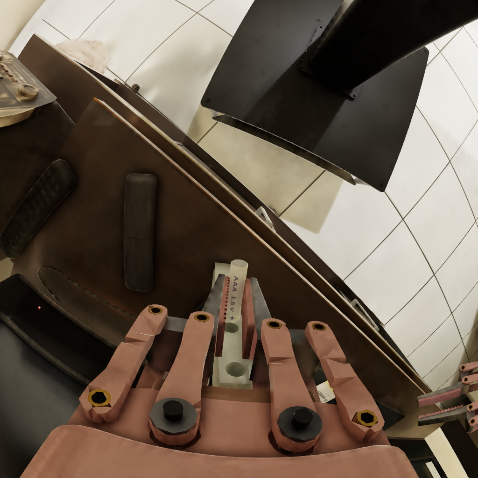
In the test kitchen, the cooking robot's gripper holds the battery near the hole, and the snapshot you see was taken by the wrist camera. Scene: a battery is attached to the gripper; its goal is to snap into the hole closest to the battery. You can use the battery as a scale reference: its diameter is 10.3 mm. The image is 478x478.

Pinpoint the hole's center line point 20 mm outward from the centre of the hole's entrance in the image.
[234, 304]

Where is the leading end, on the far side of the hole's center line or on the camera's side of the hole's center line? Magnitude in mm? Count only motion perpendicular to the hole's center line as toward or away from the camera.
Camera's side, 1.5 mm

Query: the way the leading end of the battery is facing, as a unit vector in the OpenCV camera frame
[-0.12, 0.93, 0.35]

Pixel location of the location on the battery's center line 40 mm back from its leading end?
[238, 268]

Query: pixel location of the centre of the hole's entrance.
[230, 327]

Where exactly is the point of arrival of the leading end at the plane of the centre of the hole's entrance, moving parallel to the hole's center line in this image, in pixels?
[230, 328]

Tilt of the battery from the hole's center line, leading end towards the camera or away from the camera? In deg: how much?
Away, 4°

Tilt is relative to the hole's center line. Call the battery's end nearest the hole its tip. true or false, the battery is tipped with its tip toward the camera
false

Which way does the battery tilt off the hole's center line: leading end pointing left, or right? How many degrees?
Right, 1°

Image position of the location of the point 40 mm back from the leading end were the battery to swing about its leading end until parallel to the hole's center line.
[240, 266]

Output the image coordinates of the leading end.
[231, 319]

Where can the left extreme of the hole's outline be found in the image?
[222, 326]

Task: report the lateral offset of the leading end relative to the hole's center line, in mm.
1.5 mm
